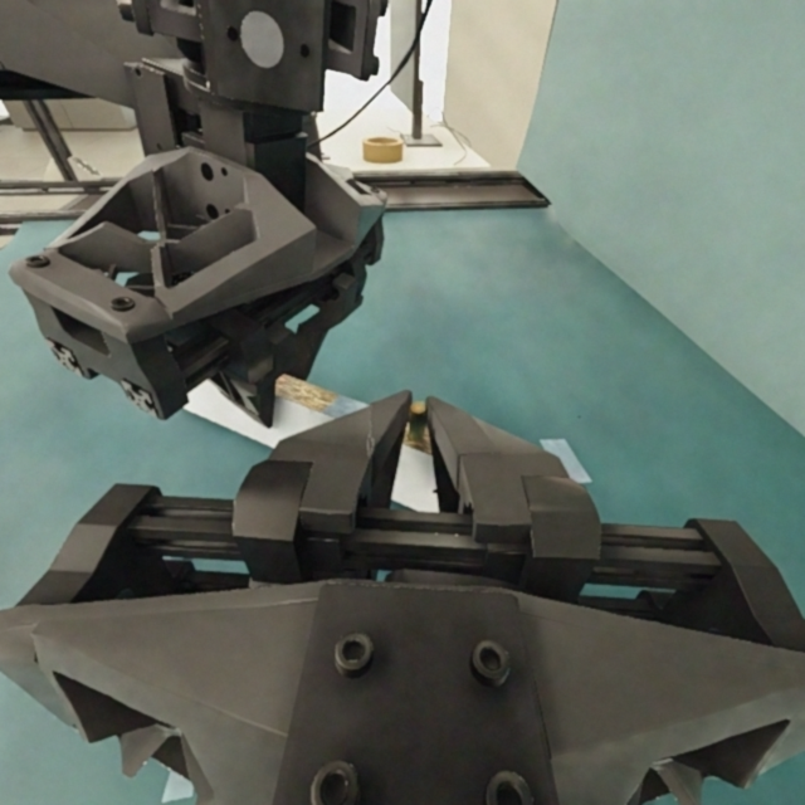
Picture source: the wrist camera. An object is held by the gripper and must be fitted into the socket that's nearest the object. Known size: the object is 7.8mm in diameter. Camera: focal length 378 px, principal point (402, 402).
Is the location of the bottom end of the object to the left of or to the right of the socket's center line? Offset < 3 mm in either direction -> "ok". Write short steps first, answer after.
Lower end at (416, 436), socket at (415, 435)
Gap along the axis ≈ 3.4 mm
Pushed straight in, it lands at (415, 441)
Its miss has a component of 1.2 px right
Scale that way ≈ 2.08 px/mm
Offset = 1.2 / 2.08 = 0.6 mm
Answer: ok
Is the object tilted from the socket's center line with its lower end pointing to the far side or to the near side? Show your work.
If it were straight, the object would be seen about 41° from end-on
It's seen about 30° from end-on
Its back end leans 41 - 30 = 11° to the near side, so its lower end points to the far side
Answer: Far side
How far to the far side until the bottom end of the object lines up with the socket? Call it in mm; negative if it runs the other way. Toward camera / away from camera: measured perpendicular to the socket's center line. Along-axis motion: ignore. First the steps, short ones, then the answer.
Lower end at (416, 436), socket at (415, 435)
Gap along the axis ≈ 3.4 mm
Pushed straight in, it lands at (415, 441)
Its miss has a component of 5.2 px to the near side
Scale that way ≈ 1.59 px/mm
Offset = 5.2 / 1.59 = 3.3 mm
Answer: 3.3
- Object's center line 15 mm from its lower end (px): (417, 419)
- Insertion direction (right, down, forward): [-0.02, 0.71, 0.70]
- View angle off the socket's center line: 41°
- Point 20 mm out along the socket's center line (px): (417, 406)
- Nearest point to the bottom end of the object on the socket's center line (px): (415, 431)
